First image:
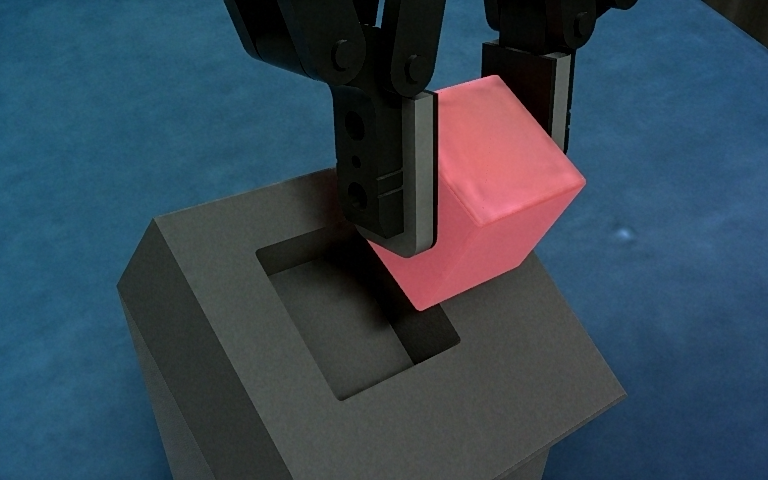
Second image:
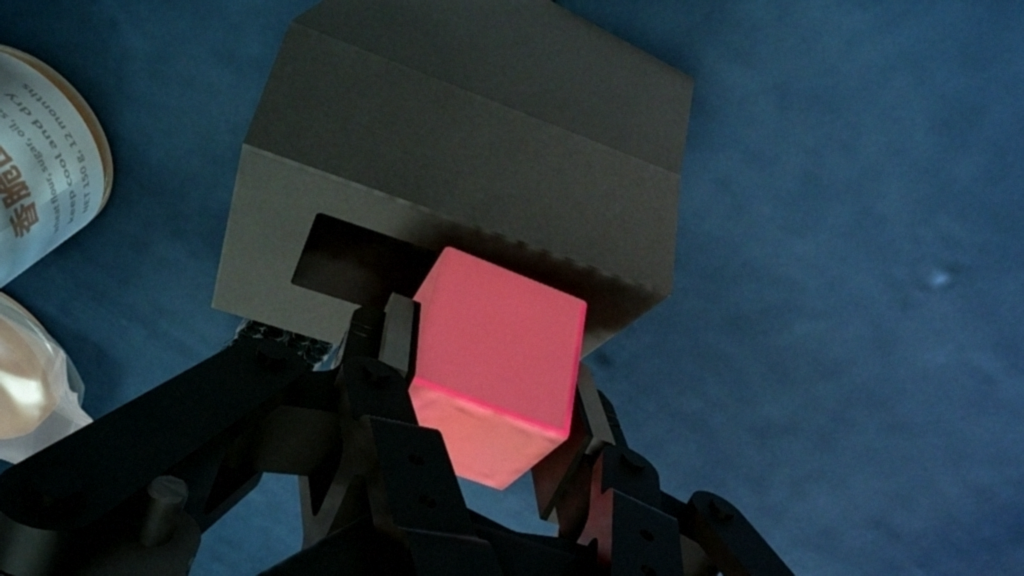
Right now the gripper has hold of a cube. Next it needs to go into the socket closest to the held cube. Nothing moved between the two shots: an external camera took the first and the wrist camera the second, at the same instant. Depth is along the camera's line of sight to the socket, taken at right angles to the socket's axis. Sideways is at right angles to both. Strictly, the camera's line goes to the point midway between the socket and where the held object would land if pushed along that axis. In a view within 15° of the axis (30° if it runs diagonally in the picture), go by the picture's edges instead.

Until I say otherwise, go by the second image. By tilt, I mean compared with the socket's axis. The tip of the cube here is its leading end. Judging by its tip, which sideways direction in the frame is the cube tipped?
Right
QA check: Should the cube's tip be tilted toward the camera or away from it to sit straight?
The tip should be tilted 8° toward the camera.
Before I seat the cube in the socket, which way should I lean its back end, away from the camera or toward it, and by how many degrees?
Away from the camera, by 8 degrees.
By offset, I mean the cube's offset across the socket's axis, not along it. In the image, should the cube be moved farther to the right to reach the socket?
No
